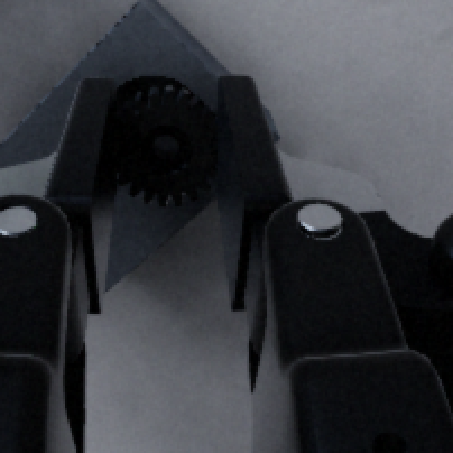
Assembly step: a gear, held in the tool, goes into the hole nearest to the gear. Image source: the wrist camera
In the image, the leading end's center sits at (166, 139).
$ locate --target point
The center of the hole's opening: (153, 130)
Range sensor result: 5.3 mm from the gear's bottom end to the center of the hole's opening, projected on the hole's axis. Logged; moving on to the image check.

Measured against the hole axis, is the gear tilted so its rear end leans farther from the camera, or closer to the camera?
closer
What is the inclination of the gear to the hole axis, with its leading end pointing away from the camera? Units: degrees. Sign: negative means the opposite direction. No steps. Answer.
+8.2
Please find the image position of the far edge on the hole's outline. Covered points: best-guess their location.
(137, 178)
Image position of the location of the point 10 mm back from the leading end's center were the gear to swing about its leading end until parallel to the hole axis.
(161, 154)
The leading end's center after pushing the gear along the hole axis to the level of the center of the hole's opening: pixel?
(168, 132)
